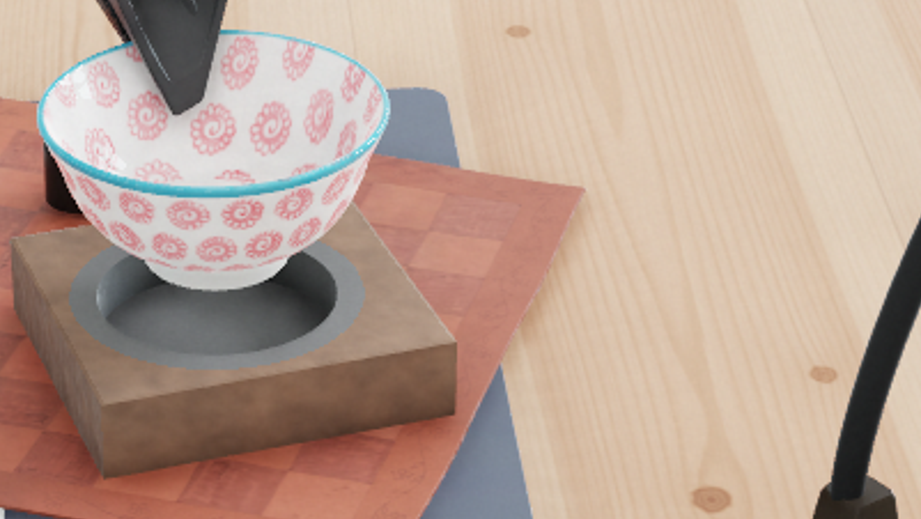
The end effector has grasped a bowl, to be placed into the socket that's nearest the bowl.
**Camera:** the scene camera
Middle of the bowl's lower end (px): x=216, y=255
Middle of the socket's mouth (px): x=216, y=293
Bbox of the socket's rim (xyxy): [96, 235, 336, 355]
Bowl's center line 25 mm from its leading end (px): x=215, y=192
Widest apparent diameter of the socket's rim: 240 px
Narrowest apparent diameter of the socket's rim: 119 px
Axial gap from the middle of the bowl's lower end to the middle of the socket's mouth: 15.9 mm
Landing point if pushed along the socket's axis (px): x=217, y=295
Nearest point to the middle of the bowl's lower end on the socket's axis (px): x=216, y=253
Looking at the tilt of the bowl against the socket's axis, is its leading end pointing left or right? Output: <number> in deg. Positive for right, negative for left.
0
